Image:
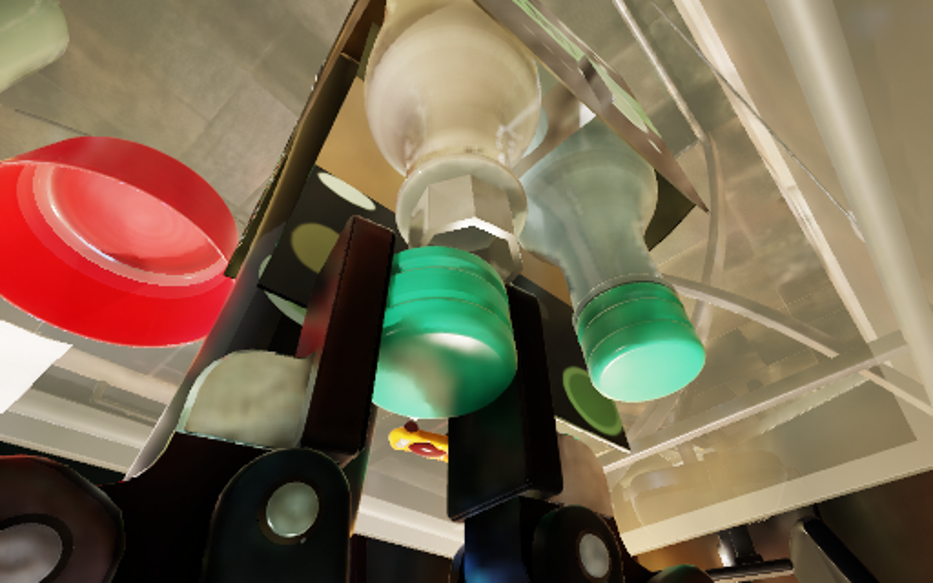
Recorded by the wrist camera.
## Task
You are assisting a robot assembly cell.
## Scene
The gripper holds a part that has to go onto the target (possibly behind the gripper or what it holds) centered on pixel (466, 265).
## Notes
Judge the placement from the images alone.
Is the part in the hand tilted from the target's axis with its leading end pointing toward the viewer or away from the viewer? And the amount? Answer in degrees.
Away, 1°
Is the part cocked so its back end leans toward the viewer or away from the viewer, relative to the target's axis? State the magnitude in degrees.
Toward, 1°
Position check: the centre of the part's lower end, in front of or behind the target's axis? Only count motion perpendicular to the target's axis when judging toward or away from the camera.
Behind
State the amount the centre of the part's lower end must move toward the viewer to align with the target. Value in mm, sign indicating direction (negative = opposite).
5
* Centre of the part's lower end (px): (434, 301)
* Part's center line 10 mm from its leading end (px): (435, 345)
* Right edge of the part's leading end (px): (506, 297)
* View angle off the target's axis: 42°
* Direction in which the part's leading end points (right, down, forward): [-0.06, -0.70, 0.72]
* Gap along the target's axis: 4 mm
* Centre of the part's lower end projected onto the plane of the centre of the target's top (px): (434, 286)
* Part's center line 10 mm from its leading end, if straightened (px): (434, 345)
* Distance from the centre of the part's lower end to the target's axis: 8 mm
